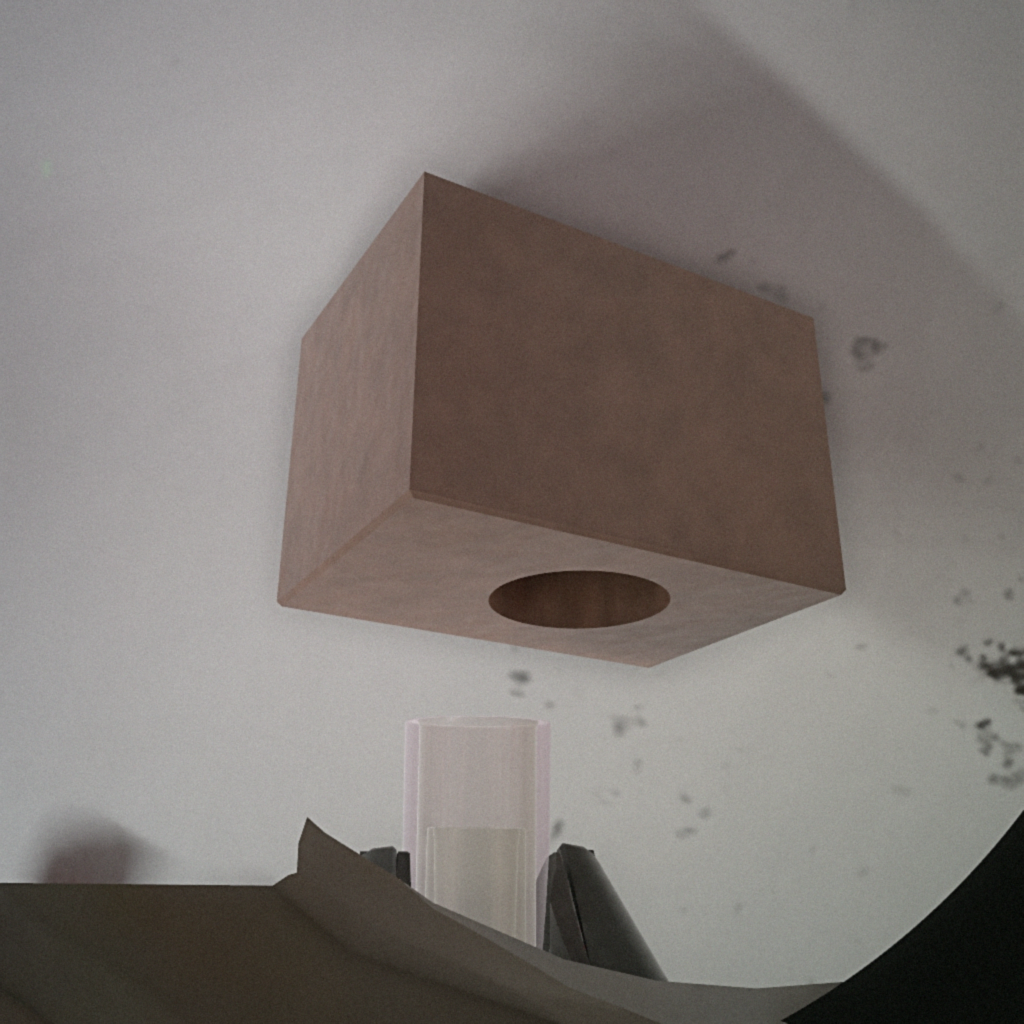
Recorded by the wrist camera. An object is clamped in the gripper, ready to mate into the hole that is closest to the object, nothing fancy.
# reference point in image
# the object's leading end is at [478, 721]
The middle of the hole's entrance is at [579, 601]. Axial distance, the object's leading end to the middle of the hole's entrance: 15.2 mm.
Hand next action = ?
Tilt the object's rear end 8° toward the camera, pivoting on its leading end. Shift the object 11.0 mm right and 6.3 mm away from the camera. Then push it straight in.
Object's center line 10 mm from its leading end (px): [476, 821]
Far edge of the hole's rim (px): [575, 628]
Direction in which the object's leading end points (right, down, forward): [0.01, -0.97, 0.26]
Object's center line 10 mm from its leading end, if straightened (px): [476, 820]
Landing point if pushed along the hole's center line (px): [480, 583]
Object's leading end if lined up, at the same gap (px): [581, 734]
